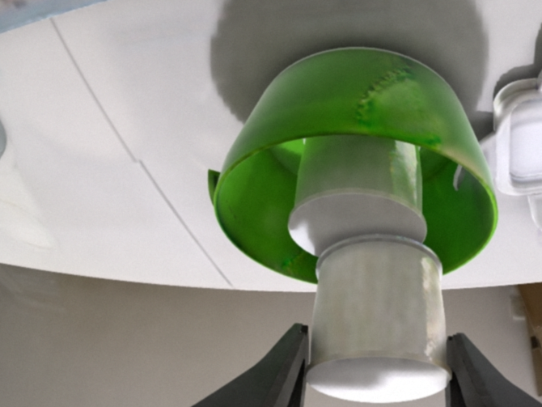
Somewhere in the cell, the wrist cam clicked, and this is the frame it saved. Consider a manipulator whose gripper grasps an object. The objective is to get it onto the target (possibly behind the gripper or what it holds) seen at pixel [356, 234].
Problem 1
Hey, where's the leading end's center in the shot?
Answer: [379, 271]
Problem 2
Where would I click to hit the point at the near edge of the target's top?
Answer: [356, 192]
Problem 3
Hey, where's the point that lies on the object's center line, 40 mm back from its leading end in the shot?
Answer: [378, 368]
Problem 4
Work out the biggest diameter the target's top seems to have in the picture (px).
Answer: 139 px
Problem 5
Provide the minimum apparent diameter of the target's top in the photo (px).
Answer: 73 px
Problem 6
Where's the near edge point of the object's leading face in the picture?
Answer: [381, 233]
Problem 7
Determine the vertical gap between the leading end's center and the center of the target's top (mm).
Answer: 4 mm
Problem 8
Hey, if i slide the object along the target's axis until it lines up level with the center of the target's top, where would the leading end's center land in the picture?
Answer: [379, 262]
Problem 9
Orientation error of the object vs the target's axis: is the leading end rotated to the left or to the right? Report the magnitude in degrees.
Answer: 0 degrees
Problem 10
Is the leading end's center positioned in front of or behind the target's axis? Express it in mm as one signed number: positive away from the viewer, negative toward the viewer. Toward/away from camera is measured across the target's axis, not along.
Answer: 21
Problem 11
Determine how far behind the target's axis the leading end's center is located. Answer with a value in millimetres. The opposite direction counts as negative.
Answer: 21
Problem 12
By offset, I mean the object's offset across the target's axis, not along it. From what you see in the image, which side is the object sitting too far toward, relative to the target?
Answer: The right
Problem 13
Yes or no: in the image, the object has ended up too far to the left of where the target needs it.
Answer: No
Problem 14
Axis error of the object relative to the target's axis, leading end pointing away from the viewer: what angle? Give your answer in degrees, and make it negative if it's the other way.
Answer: 7
